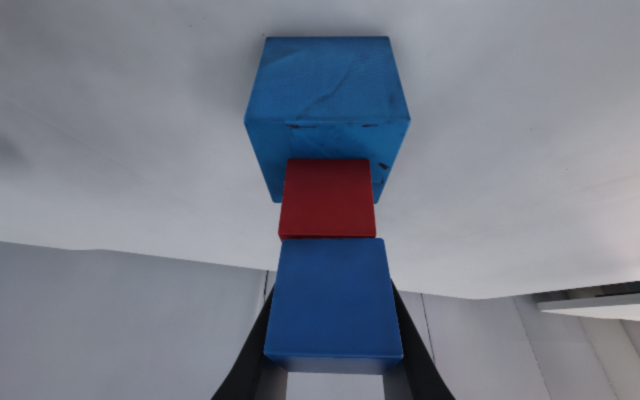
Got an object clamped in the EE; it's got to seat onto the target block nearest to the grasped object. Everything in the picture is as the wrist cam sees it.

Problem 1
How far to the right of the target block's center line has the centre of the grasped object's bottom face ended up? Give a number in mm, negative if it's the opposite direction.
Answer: +2.4

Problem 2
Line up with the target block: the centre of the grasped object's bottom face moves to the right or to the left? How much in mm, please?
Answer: left, 2.4 mm

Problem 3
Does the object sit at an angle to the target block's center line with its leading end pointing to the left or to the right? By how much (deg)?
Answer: 0 deg

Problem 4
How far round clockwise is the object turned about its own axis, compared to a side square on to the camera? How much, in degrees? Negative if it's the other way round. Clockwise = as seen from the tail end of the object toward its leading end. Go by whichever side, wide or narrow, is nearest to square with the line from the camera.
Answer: -2

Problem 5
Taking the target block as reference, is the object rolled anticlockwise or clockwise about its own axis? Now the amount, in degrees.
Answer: anticlockwise, 4 deg

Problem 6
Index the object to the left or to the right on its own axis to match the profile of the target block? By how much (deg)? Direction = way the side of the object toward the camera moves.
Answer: right, 4 deg

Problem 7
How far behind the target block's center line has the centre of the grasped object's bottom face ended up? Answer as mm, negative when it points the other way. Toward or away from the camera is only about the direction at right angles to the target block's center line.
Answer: +0.2

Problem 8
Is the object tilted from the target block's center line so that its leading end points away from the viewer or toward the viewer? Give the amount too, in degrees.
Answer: away, 12 deg

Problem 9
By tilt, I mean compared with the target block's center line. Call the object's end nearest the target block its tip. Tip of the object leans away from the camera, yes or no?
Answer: Yes
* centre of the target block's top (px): (326, 251)
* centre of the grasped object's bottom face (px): (333, 261)
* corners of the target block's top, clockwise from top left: (276, 234), (377, 236), (362, 264), (289, 263)
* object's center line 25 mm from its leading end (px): (334, 349)
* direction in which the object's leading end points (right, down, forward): [0.03, -0.74, 0.67]
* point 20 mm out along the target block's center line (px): (325, 317)
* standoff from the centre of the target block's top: 3.1 mm
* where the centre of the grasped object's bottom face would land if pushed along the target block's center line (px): (333, 252)
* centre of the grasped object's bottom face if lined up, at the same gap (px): (326, 261)
